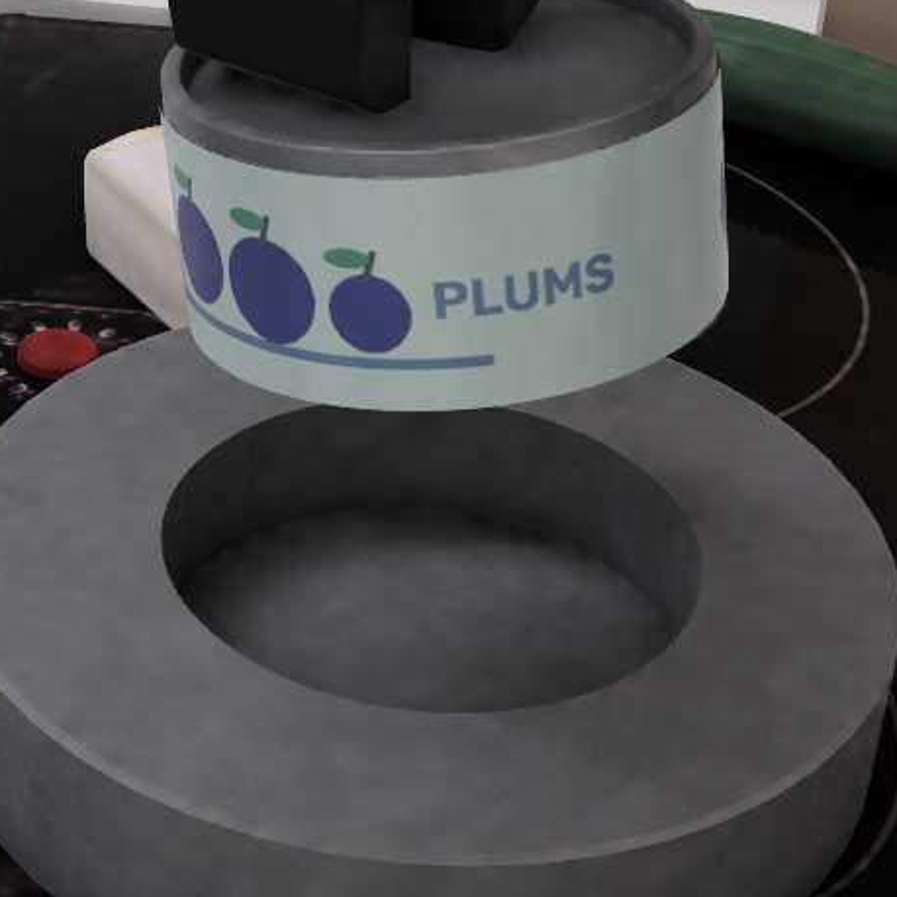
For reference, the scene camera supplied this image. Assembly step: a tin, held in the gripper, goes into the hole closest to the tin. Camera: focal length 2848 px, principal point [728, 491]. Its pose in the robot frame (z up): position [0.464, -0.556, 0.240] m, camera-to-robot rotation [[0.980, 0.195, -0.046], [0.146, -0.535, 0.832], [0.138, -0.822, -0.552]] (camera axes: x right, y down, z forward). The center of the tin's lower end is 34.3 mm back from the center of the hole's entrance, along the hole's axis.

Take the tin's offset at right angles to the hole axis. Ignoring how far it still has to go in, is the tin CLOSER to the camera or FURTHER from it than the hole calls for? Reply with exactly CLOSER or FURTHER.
FURTHER
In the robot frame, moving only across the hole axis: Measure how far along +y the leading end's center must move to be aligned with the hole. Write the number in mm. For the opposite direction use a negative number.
-3.8
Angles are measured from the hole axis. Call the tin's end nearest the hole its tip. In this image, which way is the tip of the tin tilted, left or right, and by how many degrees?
Right, 10 degrees
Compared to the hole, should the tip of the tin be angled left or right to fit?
Left.
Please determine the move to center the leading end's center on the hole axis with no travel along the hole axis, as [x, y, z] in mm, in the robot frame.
[0.8, -3.8, 0.0]
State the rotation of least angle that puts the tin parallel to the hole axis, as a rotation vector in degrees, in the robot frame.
[4, 11, 0]
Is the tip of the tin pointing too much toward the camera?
Yes
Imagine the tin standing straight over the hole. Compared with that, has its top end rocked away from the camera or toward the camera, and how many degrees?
Away from the camera, 6 degrees.
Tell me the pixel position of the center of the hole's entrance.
[435, 542]
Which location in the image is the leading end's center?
[460, 289]
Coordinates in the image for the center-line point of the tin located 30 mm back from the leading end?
[439, 49]
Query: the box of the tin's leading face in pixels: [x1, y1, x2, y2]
[189, 186, 728, 410]
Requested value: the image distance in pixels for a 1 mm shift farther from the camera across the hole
4.7
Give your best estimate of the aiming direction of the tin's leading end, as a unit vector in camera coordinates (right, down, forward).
[0.04, 0.88, 0.48]
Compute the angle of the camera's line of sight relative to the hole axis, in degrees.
55°
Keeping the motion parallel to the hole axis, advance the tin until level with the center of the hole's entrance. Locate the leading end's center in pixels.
[436, 524]
